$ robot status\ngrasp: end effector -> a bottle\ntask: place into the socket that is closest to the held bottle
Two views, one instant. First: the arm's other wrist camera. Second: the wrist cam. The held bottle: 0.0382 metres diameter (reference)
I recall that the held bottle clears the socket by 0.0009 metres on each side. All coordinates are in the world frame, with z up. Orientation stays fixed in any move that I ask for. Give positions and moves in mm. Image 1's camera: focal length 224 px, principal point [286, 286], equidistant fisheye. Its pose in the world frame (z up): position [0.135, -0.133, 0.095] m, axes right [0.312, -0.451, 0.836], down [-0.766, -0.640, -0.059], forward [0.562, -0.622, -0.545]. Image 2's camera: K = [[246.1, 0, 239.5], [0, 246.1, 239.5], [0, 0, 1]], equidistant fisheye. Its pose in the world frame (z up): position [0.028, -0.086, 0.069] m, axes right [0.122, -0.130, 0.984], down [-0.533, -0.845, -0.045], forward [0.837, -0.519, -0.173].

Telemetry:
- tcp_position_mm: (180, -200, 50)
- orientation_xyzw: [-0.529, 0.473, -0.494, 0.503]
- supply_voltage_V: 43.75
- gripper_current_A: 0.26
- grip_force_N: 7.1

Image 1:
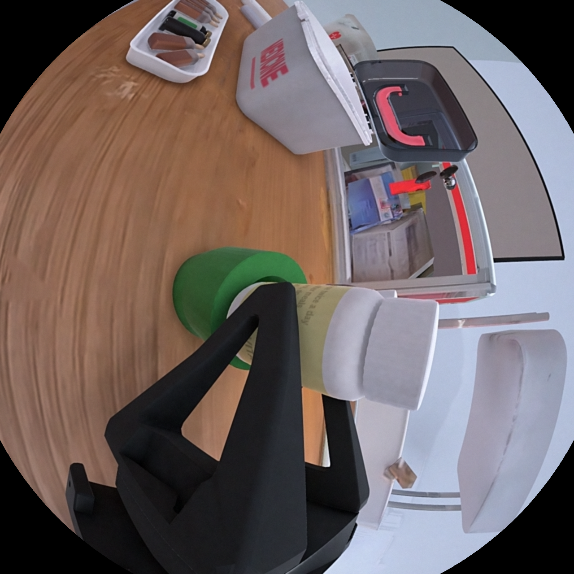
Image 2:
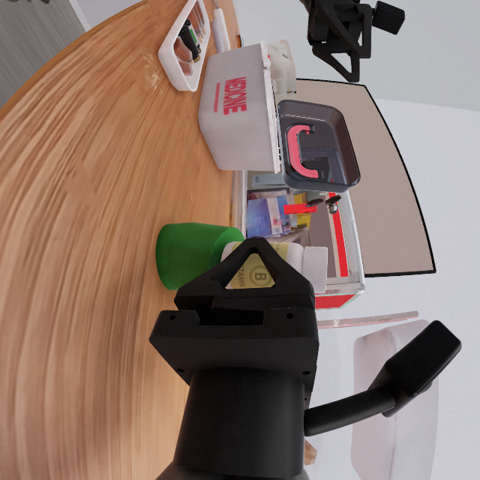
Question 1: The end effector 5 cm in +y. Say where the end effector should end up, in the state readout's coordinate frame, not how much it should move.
(180, -150, 50)
